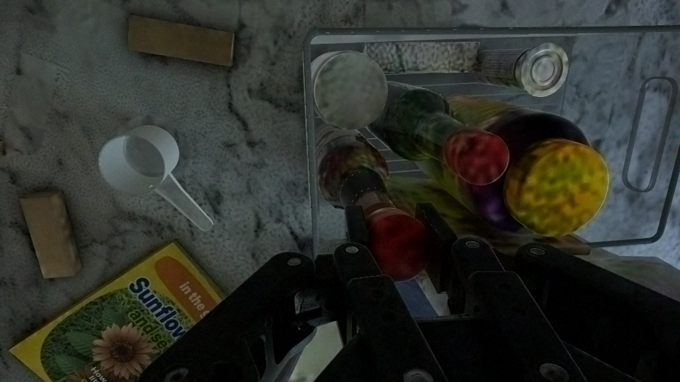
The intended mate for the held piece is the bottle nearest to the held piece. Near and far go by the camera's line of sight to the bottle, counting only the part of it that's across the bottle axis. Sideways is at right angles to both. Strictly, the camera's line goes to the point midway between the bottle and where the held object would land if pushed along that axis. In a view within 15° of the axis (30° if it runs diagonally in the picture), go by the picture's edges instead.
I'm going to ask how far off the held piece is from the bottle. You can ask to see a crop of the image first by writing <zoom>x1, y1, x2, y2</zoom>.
<zoom>320, 150, 460, 290</zoom>
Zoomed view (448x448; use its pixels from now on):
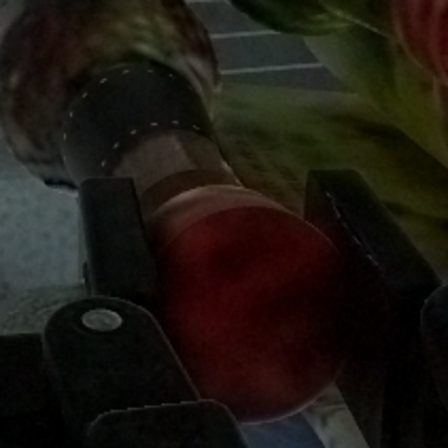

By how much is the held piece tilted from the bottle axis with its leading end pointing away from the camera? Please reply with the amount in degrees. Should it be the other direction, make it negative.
16

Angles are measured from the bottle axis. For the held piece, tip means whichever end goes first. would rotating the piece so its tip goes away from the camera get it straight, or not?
no

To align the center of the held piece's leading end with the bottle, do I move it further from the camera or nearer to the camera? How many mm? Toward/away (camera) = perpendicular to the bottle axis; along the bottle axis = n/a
further, 5 mm

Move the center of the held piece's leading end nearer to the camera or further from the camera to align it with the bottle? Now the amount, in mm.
further, 5 mm
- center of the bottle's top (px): [192, 235]
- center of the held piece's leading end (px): [219, 282]
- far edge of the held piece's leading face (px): [269, 363]
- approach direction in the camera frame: [-0.14, -0.32, 0.94]
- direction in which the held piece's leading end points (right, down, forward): [-0.06, -0.04, 1.00]
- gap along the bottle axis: 25 mm
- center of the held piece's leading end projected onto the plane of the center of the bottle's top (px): [177, 210]
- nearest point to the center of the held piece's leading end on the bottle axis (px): [235, 309]
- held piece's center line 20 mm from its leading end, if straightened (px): [261, 355]
